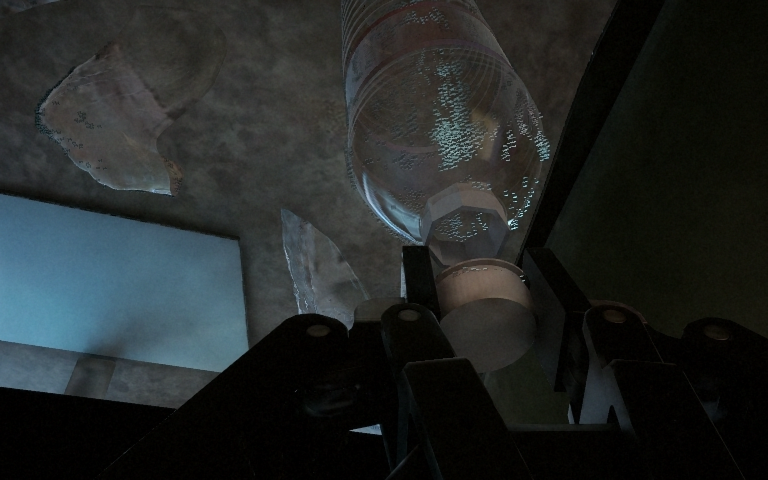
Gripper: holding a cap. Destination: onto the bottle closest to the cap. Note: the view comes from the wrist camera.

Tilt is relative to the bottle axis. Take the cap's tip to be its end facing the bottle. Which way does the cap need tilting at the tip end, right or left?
Right
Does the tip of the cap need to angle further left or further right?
Further right
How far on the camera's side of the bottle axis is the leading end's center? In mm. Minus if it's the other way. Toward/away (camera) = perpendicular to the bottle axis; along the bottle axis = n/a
-7.4
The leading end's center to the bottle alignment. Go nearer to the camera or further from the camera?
nearer
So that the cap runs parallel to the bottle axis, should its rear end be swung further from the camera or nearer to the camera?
further
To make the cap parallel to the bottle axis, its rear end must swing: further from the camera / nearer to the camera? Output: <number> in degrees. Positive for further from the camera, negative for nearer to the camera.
3
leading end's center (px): [476, 301]
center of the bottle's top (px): [467, 240]
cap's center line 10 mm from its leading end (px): [483, 327]
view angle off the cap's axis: 44°
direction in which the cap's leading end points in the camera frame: [-0.08, -0.59, 0.81]
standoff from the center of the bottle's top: 16.7 mm
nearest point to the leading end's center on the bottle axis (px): [477, 280]
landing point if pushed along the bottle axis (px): [465, 260]
